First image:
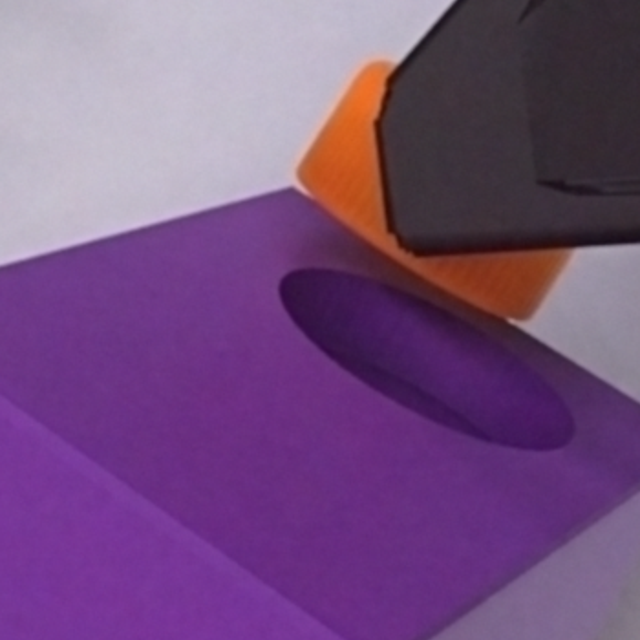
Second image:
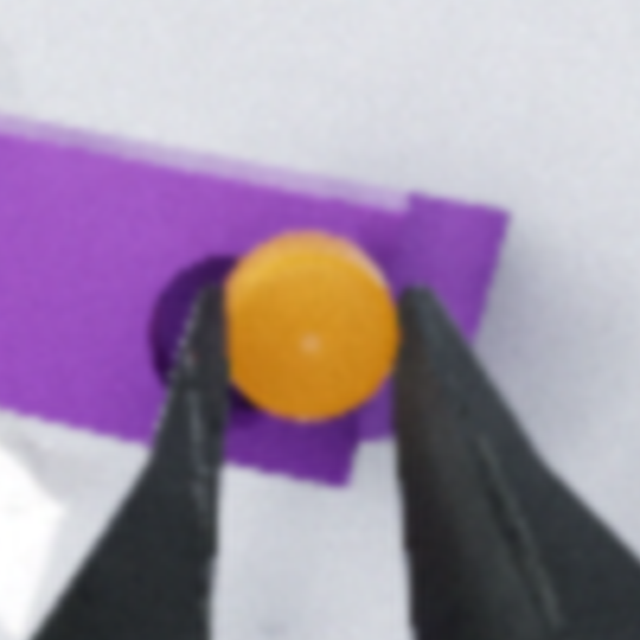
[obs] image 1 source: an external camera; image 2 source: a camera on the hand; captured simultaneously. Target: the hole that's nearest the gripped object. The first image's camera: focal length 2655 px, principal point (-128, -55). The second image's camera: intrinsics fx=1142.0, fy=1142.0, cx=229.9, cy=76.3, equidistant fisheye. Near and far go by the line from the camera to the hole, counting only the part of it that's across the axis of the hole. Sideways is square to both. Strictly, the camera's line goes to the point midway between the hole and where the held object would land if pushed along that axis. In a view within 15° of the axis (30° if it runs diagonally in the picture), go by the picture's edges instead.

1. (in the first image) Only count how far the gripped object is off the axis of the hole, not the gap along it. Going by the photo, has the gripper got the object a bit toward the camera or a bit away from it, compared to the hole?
A bit away from the camera, 9.6 mm.

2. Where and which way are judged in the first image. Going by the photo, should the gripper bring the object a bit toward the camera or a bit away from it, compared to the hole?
A bit toward the camera, 9.6 mm.

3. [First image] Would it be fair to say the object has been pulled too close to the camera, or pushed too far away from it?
pushed

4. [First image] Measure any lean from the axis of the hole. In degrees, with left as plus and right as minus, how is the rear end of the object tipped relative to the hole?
-5°

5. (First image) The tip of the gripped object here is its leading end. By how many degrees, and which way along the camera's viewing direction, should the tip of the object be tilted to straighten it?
8° away from the camera

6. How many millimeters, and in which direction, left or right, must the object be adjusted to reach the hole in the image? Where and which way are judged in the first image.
4.7 mm, right
